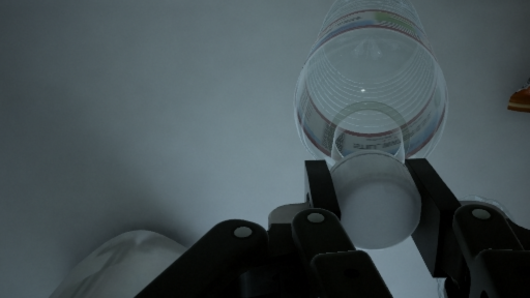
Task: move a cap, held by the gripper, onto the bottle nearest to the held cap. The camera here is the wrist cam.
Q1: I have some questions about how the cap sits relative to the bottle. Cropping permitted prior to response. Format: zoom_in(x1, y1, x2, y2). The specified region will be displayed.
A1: zoom_in(240, 30, 440, 230)
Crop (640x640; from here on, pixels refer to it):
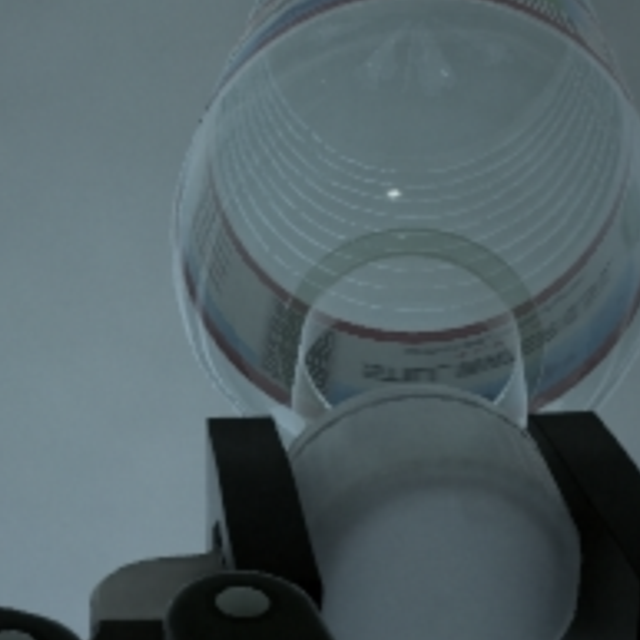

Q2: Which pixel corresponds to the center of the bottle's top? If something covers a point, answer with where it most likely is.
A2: (409, 355)

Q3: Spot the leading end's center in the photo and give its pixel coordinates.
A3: (407, 511)

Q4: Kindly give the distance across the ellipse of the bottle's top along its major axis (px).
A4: 268 px

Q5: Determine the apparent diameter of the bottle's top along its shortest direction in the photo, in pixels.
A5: 237 px

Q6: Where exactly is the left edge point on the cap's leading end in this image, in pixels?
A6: (265, 518)

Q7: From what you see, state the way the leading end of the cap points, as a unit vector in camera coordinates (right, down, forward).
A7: [0.01, -0.42, 0.91]

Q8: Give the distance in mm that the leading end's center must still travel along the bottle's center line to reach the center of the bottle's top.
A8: 25 mm

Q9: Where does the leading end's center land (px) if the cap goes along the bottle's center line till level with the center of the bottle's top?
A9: (409, 402)

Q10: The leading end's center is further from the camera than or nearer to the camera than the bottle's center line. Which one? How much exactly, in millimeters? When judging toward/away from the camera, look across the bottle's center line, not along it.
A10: Further, 6 mm

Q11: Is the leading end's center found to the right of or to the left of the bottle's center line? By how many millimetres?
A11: 0 mm

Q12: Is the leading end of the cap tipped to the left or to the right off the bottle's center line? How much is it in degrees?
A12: Left, 10°

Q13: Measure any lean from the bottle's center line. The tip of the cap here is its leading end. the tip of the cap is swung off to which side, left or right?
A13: left

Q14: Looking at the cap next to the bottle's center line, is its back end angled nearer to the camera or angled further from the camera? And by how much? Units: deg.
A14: 0°
